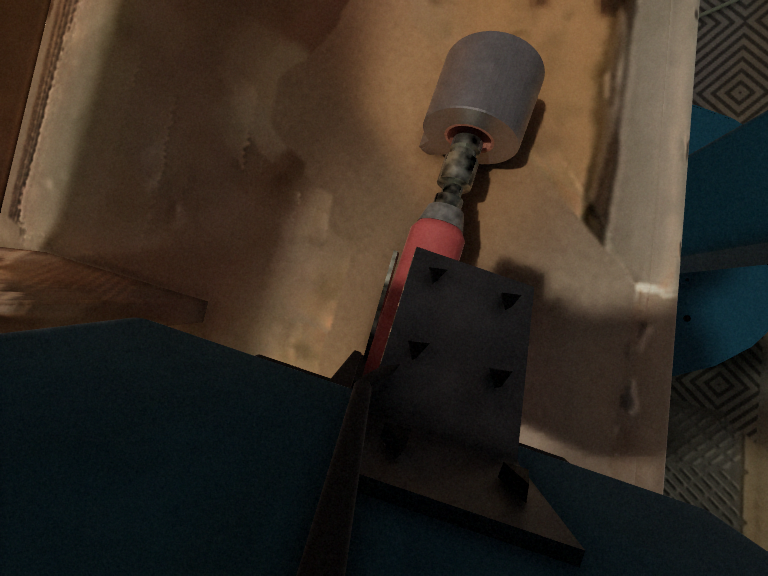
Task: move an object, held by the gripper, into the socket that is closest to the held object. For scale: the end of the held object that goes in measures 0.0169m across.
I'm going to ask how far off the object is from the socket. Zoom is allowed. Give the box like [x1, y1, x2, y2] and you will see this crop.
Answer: [380, 80, 550, 250]
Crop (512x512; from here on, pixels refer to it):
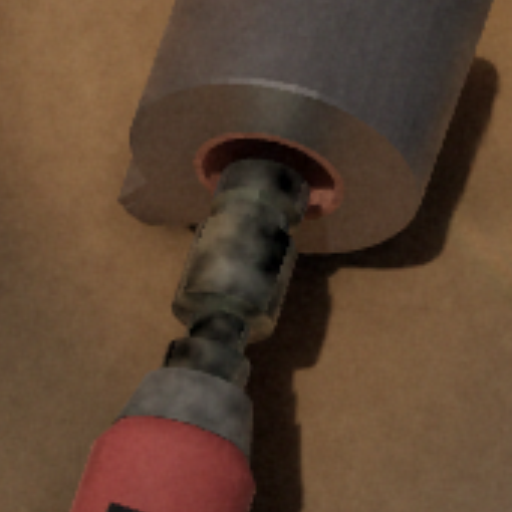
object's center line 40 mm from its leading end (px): (191, 410)
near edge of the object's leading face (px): (275, 155)
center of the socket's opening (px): (267, 179)
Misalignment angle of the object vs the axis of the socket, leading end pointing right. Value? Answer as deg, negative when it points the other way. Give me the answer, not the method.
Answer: -1
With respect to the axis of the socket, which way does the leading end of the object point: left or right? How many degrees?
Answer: left, 1°
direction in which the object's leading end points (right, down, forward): [0.32, -0.95, 0.05]
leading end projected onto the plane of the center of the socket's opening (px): (269, 172)
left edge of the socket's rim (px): (202, 160)
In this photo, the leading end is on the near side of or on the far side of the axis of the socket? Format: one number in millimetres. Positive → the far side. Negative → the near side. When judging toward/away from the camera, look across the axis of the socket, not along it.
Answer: -2
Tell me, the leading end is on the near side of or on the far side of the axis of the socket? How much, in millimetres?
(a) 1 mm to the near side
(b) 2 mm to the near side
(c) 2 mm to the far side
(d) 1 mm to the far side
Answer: b
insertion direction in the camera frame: [0.33, -0.94, -0.03]
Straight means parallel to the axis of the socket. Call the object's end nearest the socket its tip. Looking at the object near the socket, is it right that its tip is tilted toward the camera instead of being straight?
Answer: No
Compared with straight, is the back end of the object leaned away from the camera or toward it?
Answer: Toward the camera
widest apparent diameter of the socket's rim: 136 px
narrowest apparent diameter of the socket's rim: 72 px
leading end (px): (265, 183)
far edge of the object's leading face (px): (257, 208)
